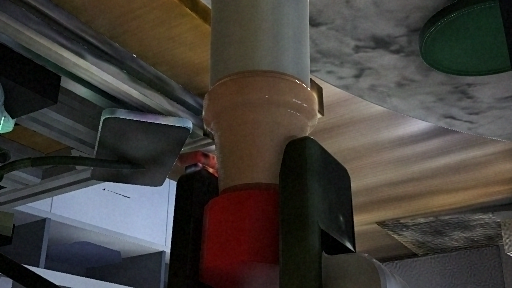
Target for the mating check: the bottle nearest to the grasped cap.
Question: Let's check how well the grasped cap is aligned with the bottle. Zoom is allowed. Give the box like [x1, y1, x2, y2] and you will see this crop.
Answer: [160, 98, 350, 288]
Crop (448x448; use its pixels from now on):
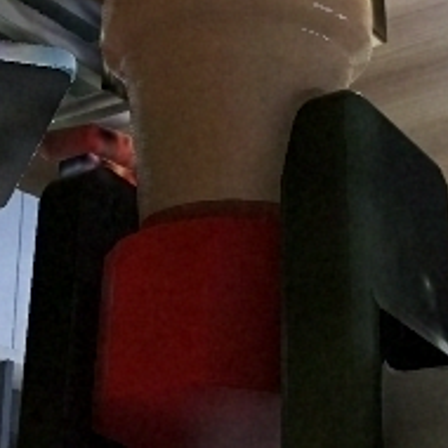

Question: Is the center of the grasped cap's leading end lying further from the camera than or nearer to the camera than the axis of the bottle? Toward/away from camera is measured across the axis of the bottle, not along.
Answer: Further

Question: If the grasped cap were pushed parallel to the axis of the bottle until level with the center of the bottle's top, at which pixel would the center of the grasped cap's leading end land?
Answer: (231, 245)

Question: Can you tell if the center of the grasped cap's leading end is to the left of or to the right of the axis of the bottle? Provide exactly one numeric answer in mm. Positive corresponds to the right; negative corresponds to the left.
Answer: -0.4

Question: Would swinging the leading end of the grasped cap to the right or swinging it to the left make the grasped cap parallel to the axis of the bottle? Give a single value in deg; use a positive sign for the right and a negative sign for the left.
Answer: -1.1

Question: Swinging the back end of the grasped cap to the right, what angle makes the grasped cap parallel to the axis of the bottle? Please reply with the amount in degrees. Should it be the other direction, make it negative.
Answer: 1.1

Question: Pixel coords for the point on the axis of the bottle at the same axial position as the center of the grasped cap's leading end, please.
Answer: (235, 260)

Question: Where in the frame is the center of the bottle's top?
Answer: (235, 232)

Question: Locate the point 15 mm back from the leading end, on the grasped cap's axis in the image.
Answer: (226, 428)

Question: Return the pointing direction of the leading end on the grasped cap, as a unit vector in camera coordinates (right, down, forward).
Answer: [0.03, -0.87, 0.50]

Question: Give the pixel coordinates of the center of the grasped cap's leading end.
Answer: (230, 272)

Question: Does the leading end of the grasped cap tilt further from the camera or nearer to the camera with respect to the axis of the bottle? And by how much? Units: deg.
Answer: Further, 6.7°

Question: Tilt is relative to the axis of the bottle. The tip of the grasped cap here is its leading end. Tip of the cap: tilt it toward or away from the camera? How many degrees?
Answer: Toward, 6.7°

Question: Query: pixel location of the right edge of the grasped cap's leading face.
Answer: (359, 275)

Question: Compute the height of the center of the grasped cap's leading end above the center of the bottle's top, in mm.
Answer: 2.7 mm
